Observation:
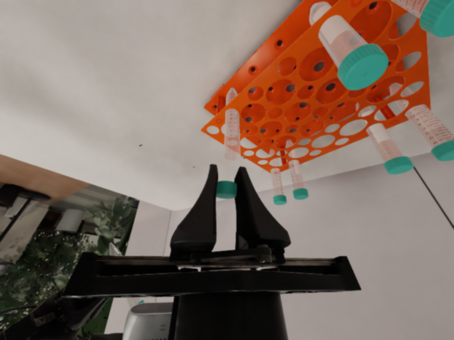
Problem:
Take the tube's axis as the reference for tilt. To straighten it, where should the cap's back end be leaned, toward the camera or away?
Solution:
It should be leaned toward the camera.

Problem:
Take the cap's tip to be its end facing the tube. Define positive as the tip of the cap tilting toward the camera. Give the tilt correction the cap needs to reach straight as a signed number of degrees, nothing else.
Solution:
-5

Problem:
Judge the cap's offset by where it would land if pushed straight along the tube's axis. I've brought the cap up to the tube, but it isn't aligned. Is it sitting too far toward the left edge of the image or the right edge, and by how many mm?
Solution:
The left edge, 5 mm

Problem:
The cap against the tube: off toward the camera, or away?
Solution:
away

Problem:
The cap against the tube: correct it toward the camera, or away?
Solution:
toward the camera

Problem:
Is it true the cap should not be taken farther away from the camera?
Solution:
Yes
